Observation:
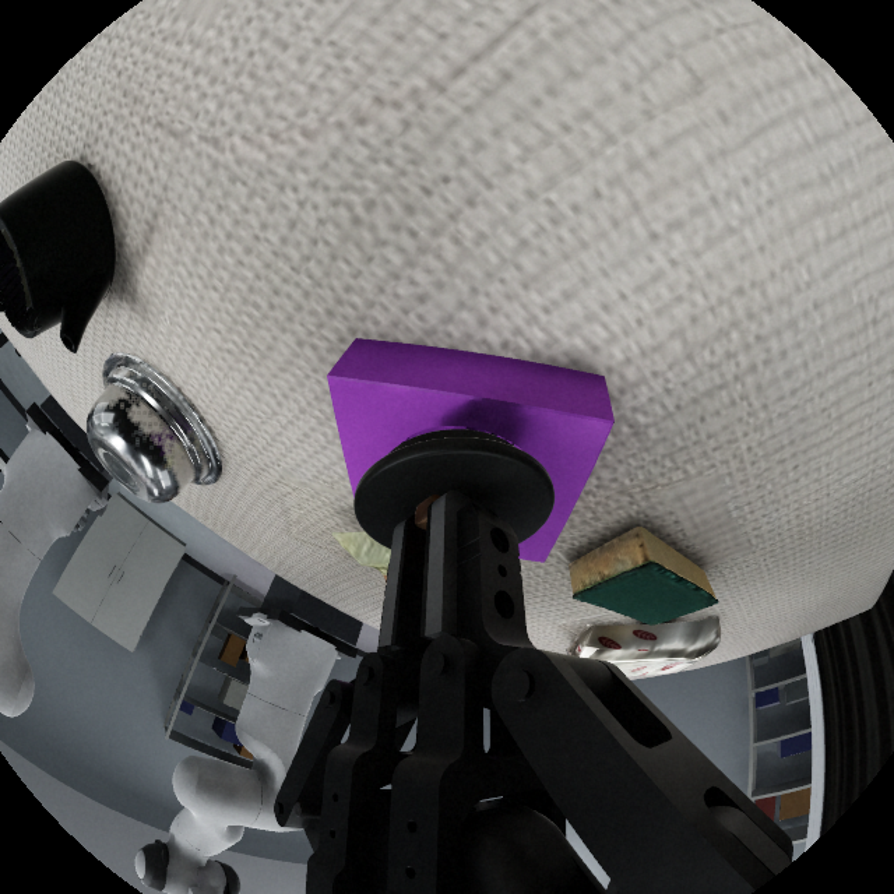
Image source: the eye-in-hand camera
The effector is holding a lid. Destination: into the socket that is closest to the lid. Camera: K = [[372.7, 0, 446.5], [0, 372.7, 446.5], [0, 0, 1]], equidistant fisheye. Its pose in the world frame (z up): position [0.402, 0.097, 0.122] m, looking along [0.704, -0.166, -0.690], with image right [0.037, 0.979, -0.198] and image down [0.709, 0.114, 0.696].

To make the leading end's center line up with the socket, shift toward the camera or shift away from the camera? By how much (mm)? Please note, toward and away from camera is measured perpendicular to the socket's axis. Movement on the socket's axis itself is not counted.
away, 26.4 mm

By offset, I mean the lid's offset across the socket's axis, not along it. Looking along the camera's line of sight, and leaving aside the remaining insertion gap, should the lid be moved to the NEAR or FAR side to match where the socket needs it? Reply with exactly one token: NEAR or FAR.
FAR

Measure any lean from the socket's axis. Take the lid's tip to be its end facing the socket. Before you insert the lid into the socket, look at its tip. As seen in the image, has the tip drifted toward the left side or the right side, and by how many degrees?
The left side, 14 degrees

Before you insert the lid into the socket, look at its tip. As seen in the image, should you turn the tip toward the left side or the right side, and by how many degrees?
The right side, 14 degrees

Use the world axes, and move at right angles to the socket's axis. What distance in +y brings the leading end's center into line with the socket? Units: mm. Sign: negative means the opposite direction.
-0.2

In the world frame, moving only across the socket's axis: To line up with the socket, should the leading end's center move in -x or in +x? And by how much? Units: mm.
+x, 26.7 mm

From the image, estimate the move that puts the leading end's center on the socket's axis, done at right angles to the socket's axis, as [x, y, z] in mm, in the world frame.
[26.7, -0.2, 0.0]

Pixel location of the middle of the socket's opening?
(464, 484)

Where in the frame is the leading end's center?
(453, 483)

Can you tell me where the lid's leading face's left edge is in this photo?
(376, 480)

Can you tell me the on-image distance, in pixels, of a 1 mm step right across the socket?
2.5

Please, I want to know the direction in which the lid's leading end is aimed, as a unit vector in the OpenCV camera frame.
[-0.04, -0.73, 0.68]

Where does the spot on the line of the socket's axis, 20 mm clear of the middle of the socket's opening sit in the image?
(455, 524)

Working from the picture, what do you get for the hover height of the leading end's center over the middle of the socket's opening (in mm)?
22.1 mm

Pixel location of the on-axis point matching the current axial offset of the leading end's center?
(454, 529)

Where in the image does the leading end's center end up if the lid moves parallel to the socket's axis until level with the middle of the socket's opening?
(464, 436)
